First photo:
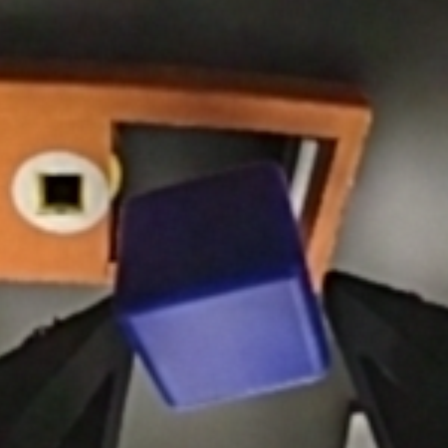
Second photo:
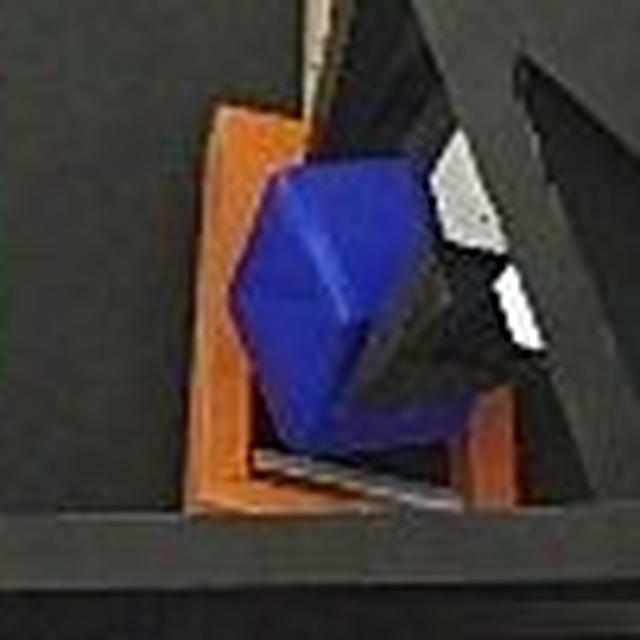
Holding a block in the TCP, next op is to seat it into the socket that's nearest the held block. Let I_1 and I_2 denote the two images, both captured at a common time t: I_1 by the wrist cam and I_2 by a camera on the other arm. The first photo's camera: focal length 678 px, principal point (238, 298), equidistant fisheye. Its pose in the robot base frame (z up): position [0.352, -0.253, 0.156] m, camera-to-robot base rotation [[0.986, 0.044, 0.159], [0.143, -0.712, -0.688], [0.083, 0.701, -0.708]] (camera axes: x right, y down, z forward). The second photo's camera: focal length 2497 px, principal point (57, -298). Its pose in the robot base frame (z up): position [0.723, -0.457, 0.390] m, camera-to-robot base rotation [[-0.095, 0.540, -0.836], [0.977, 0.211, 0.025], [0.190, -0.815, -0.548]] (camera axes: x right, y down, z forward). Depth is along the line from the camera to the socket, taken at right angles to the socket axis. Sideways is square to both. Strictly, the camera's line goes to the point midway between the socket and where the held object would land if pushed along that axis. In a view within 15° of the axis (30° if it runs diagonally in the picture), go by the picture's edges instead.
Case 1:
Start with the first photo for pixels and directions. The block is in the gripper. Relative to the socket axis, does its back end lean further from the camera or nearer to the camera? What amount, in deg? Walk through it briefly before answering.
Leading end at (217, 232)
30 mm back along its center line: (226, 314)
If it were straight, that would be at (225, 315)
The difference has a component of 1.4 px nearer to the camera
At about 3.07 px/mm, that's 1.4 / 3.07 = 0.5 mm
Its back end leans asin(0.5 / 30) = 1° that way, so its leading end points further from the camera
Answer: nearer, 1 deg

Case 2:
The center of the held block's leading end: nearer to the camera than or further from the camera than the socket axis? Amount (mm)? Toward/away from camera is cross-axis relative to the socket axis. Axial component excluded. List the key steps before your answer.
The first photo: leading end at (217, 232), socket at (215, 202)
The second photo: leading end at (339, 371), socket at (360, 391)
Let g be the gap along the axis, d the offset away from the first photo's camera, and s the offset to the right in the first photo
s ≈ -0.3 mm
In the first photo it looks 7.8 mm out along the axis: 0.6 g + 0.8 d = 7.8
In the second photo it looks 1.9 mm out along the axis: 0.7 g - 0.33 d - 0.64 s = 1.9
Solving: g = 5.2 mm, d = 5.9 mm
Answer: further, 5.9 mm

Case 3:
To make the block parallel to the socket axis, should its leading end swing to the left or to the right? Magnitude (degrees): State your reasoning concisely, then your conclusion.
Leading end at (217, 232)
30 mm back along its center line: (226, 314)
If it were straight, that would be at (225, 315)
The difference has a component of 0.7 px to the right
At about 4.43 px/mm, that's 0.7 / 4.43 = 0.2 mm
Its back end leans asin(0.2 / 30) = 0° that way
Answer: 0 deg

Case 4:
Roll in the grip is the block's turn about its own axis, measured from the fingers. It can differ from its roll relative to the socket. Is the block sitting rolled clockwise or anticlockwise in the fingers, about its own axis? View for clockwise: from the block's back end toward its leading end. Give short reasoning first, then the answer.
Across its leading end, its midline runs from (145, 250) to (291, 213)
Square in the fingers, that would run from (142, 240) to (292, 224)
So it's rolled about 11° anticlockwise
Answer: anticlockwise

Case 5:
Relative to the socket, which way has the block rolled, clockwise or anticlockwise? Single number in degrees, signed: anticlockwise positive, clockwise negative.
+22

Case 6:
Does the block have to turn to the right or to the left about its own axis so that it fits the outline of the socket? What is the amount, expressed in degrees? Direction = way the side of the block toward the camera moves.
right, 22 deg
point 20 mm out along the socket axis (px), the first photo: (220, 252)
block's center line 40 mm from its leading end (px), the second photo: (395, 232)
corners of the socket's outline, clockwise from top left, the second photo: (255, 268), (463, 312), (474, 526), (247, 479)
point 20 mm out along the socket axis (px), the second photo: (386, 324)
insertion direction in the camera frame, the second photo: [-0.19, 0.81, 0.55]
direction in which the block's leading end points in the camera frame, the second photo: [-0.21, 0.81, 0.55]
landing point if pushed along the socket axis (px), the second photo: (332, 389)
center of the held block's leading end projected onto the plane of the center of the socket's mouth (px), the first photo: (216, 219)
